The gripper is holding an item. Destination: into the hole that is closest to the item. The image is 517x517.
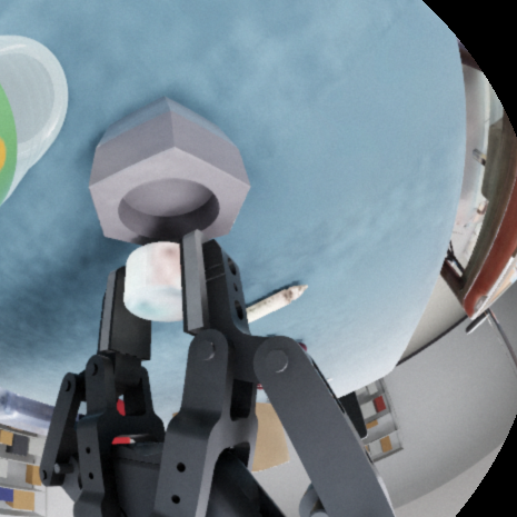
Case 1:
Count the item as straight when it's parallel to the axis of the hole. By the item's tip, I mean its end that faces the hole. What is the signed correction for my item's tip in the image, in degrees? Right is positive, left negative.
-3°

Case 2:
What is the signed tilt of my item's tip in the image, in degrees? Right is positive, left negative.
3°

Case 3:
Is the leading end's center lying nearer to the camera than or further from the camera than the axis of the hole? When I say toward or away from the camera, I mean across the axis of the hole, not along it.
further

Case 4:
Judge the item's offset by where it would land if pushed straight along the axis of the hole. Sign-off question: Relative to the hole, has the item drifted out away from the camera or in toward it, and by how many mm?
Out away from the camera, 23.8 mm

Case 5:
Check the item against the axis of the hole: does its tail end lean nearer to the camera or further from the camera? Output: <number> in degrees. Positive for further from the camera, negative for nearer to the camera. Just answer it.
-10

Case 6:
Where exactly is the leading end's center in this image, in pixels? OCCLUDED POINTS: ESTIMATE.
x=165, y=264

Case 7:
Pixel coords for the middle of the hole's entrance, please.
x=169, y=213

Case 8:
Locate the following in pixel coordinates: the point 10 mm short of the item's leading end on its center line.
x=164, y=285

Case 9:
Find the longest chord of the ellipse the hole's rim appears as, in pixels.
102

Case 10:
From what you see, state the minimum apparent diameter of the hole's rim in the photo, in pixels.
60

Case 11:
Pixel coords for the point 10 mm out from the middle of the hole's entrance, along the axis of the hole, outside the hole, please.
x=170, y=237

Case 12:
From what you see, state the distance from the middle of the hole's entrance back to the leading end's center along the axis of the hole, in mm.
8.9

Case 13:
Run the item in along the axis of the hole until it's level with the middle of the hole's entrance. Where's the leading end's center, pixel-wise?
x=164, y=246

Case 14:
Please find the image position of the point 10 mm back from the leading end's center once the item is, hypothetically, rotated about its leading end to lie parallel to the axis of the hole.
x=166, y=287

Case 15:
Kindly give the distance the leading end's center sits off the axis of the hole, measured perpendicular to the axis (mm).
23.9
